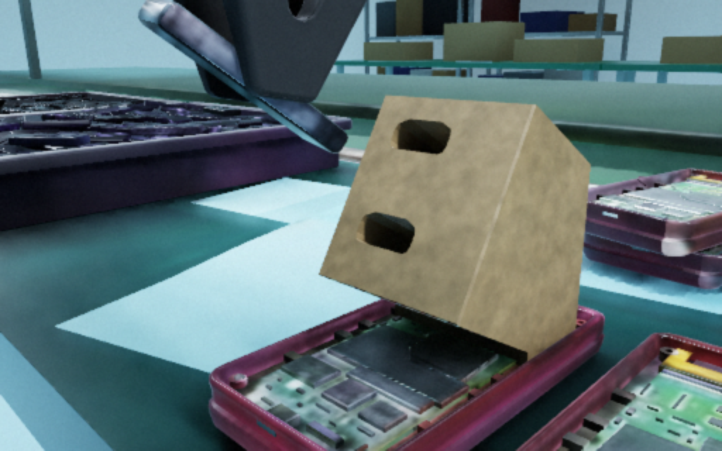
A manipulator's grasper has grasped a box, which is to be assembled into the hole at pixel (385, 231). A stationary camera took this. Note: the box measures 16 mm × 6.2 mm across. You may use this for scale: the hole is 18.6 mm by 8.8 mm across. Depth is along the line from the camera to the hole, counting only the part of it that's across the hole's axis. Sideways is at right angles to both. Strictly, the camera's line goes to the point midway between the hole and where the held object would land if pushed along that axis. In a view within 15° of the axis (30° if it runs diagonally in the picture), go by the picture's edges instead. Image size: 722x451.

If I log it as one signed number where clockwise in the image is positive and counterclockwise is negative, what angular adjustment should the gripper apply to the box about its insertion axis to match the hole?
-12.4°
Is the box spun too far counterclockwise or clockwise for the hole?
Clockwise
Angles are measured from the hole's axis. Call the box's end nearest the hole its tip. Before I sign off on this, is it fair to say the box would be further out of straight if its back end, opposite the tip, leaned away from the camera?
Yes
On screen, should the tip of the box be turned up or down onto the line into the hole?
up
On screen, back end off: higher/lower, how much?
Higher, 4.1°
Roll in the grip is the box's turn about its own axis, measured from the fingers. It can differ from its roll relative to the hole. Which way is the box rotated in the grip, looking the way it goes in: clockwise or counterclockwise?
clockwise
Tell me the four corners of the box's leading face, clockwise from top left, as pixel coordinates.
(318, 121), (353, 136), (340, 158), (305, 141)
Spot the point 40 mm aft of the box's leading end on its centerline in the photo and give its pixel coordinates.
(179, 29)
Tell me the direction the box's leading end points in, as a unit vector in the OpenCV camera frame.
[0.66, 0.42, 0.63]
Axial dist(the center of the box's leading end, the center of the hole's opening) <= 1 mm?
No
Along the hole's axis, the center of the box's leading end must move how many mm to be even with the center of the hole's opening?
28.3 mm
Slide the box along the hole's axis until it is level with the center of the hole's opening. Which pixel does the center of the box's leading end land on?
(400, 183)
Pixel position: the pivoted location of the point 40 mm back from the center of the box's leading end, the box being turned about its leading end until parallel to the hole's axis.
(182, 47)
